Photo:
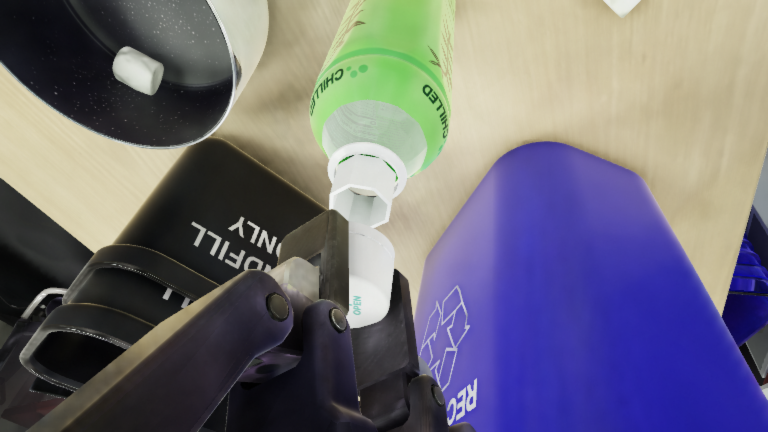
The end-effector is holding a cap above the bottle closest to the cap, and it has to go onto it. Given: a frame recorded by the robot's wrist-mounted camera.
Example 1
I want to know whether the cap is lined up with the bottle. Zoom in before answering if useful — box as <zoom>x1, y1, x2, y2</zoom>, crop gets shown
<zoom>270, 100, 440, 270</zoom>
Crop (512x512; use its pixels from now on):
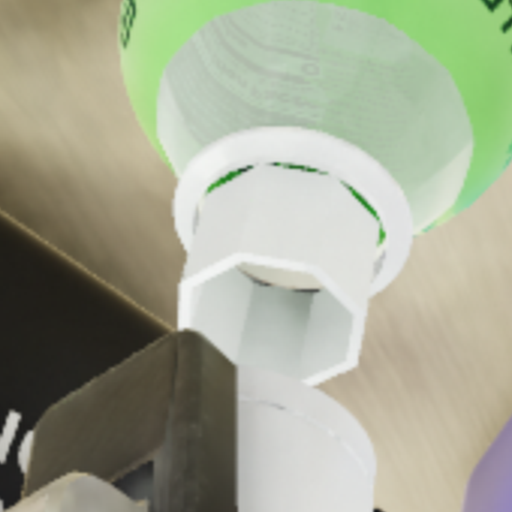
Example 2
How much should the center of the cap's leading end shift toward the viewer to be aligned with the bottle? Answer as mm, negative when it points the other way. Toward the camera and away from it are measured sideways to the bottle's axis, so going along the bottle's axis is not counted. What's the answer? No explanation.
-5
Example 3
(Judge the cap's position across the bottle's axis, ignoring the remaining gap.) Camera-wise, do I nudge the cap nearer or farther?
farther
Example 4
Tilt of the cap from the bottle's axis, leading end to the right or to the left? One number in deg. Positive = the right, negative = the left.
-1
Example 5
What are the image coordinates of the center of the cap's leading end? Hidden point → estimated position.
[241, 454]
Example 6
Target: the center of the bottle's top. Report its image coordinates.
[269, 324]
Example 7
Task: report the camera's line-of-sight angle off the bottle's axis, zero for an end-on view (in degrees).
47°
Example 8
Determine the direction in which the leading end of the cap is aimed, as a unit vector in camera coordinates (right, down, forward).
[0.10, -0.72, 0.69]
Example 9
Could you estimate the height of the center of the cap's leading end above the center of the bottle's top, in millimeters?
25 mm
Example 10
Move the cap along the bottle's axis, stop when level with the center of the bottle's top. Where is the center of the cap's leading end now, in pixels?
[275, 296]
